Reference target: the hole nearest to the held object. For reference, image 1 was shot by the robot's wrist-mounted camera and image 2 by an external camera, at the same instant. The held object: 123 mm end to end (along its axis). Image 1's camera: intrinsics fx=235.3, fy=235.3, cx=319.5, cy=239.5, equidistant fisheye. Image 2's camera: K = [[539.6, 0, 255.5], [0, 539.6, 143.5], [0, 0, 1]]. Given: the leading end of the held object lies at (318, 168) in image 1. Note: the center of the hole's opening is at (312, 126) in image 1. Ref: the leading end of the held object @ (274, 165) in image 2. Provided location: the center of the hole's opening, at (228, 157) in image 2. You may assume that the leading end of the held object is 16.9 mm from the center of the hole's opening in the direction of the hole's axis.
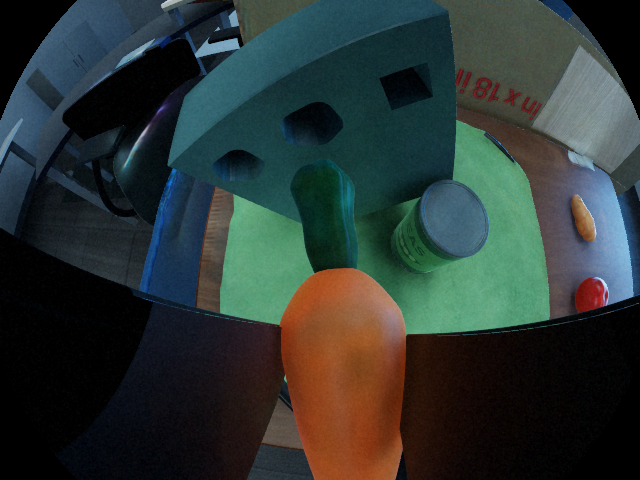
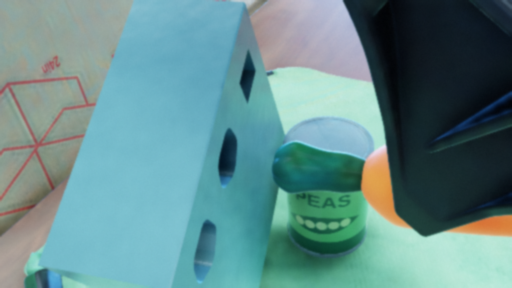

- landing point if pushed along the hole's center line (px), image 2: (227, 159)
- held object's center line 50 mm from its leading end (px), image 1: (345, 354)
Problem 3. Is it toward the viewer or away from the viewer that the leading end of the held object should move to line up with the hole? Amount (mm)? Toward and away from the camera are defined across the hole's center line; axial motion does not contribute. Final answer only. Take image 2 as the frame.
away, 0.4 mm
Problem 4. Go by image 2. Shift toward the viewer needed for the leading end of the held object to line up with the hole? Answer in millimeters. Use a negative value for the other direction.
-0.4
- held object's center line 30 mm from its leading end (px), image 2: (364, 174)
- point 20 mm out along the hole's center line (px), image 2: (284, 164)
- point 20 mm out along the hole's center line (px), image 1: (322, 177)
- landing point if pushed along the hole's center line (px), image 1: (310, 127)
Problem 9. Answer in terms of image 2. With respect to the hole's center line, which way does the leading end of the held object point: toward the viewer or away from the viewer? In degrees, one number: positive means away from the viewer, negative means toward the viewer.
3
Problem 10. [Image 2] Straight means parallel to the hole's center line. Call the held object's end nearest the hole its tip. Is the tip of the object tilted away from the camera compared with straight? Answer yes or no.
yes
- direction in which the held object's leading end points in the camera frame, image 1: [-0.13, -0.94, 0.32]
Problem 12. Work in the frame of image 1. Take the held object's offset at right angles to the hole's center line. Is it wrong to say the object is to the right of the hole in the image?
Yes
